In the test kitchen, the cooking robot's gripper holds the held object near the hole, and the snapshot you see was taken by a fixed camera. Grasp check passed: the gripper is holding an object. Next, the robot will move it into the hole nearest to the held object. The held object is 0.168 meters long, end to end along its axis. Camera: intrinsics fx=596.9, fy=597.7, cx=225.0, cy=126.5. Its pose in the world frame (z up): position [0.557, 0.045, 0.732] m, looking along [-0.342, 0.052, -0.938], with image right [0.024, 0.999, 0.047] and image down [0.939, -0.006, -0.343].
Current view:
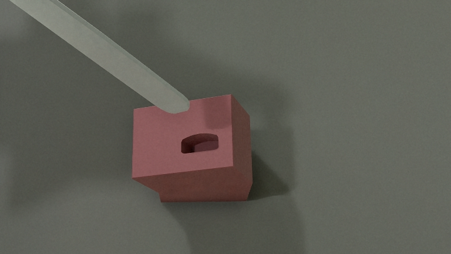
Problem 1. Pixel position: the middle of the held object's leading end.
(181, 109)
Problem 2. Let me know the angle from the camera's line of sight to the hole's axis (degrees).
27 deg
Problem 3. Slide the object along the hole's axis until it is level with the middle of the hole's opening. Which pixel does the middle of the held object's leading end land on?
(208, 134)
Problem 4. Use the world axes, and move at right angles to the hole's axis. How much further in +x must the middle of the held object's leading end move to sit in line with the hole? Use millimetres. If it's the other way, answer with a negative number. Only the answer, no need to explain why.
3.0
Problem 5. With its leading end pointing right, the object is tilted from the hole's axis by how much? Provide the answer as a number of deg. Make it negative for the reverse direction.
11
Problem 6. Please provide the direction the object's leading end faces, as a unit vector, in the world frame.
[0.10, 0.53, -0.84]
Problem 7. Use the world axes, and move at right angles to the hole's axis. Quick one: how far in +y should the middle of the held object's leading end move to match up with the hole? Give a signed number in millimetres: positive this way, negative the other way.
-3.8
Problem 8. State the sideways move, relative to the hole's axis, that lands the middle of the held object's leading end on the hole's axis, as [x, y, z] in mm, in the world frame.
[3.0, -3.8, -1.5]
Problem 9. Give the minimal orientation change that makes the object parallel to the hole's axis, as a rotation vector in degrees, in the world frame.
[-11, 6, 2]
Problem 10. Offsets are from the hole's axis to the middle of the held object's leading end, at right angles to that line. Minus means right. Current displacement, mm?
-4.0 mm
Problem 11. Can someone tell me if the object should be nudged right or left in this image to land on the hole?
It should be nudged left.
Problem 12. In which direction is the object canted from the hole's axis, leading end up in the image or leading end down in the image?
Down
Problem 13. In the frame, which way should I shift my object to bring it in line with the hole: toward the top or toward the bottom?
bottom
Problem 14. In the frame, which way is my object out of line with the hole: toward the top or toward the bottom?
top
